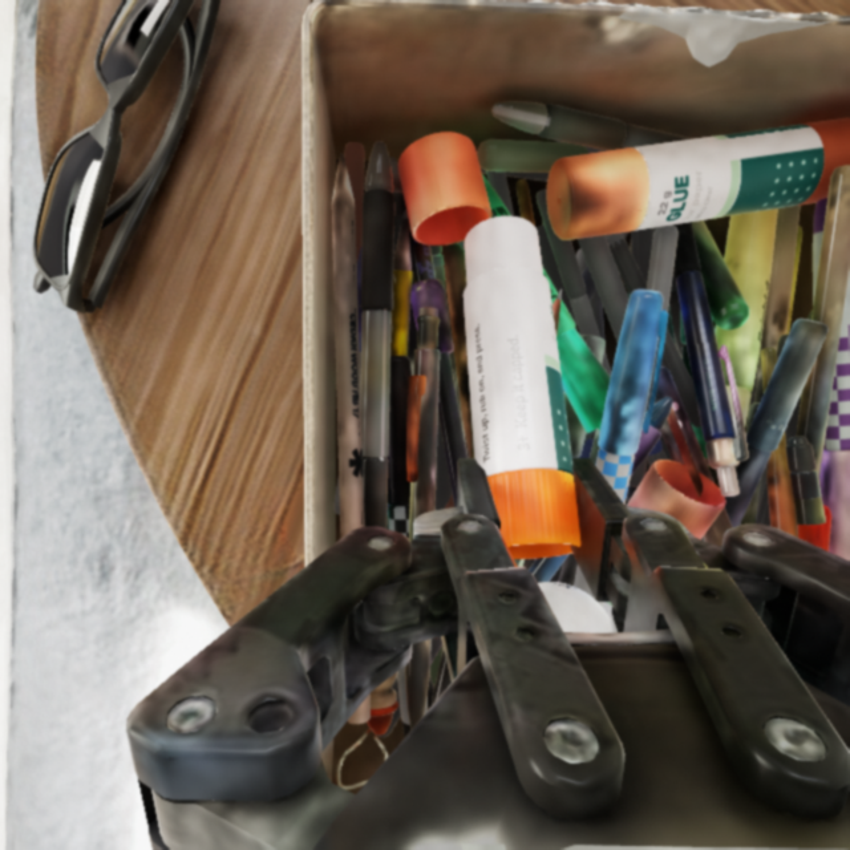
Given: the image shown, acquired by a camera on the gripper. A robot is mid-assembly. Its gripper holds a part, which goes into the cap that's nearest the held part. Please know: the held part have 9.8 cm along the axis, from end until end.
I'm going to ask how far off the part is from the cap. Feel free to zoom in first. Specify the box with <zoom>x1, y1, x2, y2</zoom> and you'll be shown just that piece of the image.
<zoom>310, 150, 700, 540</zoom>
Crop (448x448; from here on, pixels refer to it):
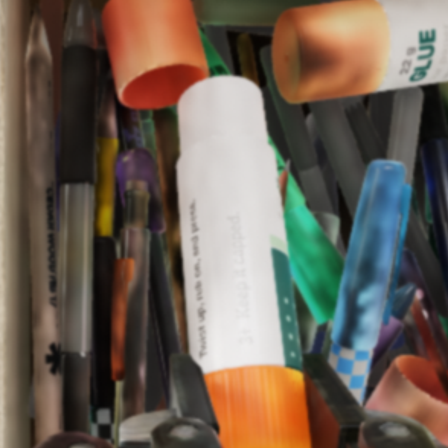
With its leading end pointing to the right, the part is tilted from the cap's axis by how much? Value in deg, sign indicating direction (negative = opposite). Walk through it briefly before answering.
Leading end at (219, 104)
50 mm back along its center line: (235, 267)
If it were straight, that would be at (262, 276)
The difference has a component of 24.2 px to the left
At about 3.91 px/mm, that's 24.2 / 3.91 = 6.2 mm
Its rear end leans asin(6.2 / 50) = 7° that way, so its leading end points to the right
So: 7
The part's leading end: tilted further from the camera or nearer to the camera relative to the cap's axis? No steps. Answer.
Further
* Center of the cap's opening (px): (163, 87)
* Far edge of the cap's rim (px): (169, 104)
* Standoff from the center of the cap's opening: 8.6 mm
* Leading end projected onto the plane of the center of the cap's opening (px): (212, 75)
